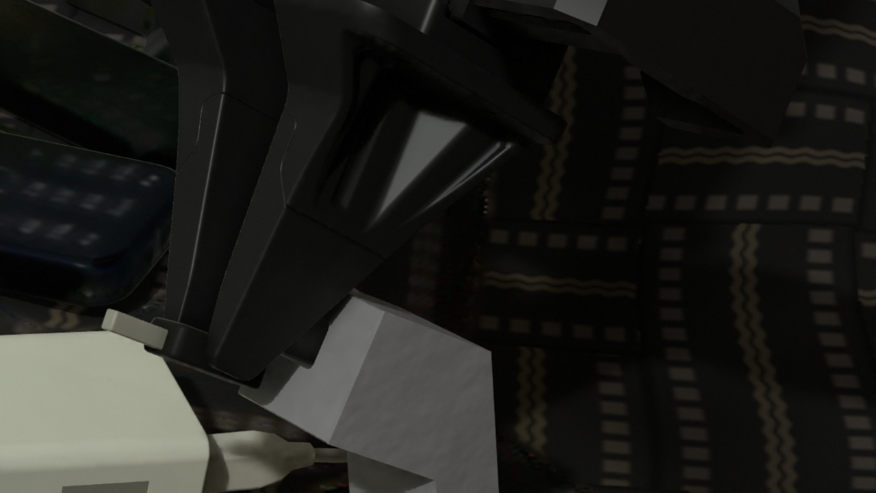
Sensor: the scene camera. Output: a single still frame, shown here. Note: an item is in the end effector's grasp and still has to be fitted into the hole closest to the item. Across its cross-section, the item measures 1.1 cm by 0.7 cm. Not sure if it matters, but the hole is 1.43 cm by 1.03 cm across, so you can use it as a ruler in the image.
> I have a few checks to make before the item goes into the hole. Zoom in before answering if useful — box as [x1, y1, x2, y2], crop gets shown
[130, 193, 430, 493]
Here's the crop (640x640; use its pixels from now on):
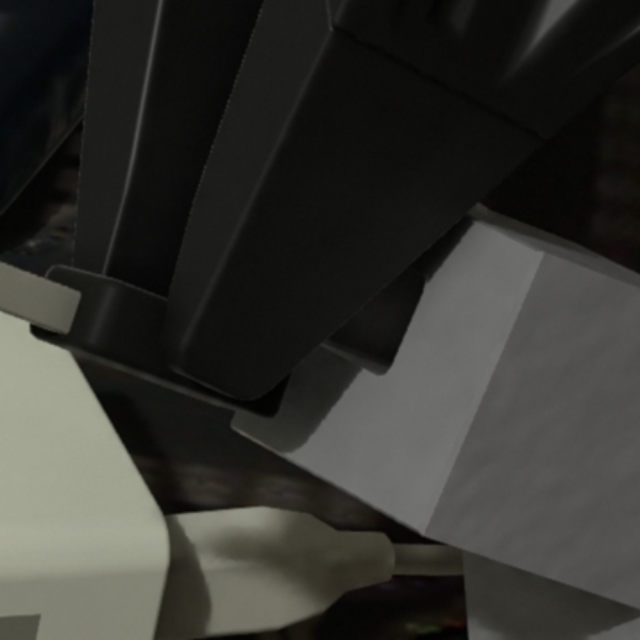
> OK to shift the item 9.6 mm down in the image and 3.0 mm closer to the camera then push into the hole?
Not yet. That move goes the wrong way. Turn the item 8° clockwise, as seen from its rear end. Shift the item 9.6 mm up in the image and 3.0 mm closer to the camera. Then slide it straight in.
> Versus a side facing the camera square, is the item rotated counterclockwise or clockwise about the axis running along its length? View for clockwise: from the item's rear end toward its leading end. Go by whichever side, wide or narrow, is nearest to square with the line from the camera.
Counterclockwise
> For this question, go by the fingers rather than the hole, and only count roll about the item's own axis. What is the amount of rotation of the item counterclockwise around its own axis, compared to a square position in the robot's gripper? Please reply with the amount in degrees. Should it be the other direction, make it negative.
2
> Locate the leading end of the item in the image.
(260, 378)
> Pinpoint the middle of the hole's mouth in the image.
(363, 305)
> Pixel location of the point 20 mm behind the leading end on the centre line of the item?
(98, 317)
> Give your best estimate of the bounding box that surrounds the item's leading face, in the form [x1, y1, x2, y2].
[212, 333, 308, 425]
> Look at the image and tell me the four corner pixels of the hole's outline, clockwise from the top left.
(342, 232), (430, 276), (385, 380), (298, 333)
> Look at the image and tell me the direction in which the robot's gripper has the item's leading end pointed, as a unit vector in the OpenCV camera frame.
[0.69, 0.30, 0.66]
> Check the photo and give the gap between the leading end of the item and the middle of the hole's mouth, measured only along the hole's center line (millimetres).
6.2
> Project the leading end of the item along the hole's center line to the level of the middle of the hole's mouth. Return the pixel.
(309, 396)
